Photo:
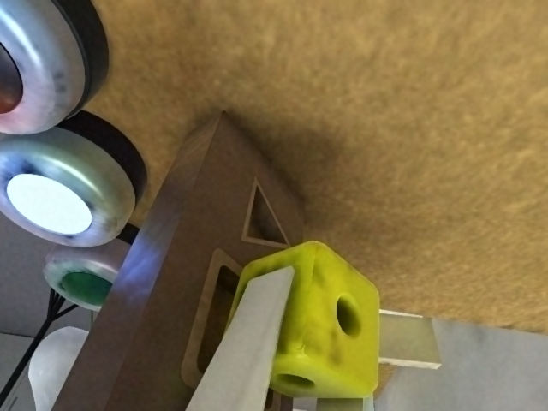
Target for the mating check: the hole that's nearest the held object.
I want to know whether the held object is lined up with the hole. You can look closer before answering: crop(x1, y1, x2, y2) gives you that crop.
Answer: crop(130, 131, 410, 411)
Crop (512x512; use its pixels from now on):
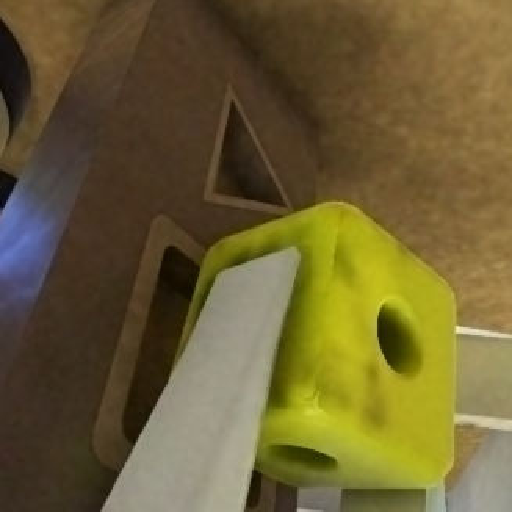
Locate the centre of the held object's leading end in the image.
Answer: (247, 362)
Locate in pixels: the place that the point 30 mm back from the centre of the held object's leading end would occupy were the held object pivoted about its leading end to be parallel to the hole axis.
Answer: (390, 327)
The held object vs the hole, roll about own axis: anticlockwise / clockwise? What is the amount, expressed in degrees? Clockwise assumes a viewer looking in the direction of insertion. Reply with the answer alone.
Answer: anticlockwise, 1 degree
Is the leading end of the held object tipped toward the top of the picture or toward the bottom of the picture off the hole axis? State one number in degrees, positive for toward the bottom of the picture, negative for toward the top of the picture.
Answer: -3
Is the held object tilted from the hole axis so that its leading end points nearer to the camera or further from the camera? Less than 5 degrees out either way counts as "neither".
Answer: further
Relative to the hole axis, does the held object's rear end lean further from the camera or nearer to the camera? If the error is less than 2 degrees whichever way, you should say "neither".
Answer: nearer
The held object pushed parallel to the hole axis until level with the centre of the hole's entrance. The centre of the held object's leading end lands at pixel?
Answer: (212, 371)
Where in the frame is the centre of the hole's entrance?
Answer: (211, 372)
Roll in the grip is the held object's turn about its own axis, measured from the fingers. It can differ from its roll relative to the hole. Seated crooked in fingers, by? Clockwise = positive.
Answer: -2°
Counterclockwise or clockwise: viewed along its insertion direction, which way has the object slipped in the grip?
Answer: It has slipped counterclockwise in the grip.
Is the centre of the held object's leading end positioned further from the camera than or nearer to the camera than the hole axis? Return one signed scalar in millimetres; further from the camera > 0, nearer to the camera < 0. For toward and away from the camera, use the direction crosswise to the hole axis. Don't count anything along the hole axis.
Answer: 0.3
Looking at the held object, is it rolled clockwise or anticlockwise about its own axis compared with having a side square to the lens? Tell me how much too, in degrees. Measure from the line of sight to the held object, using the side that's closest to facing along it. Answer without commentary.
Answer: clockwise, 29 degrees
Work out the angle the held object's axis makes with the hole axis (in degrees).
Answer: 11 degrees
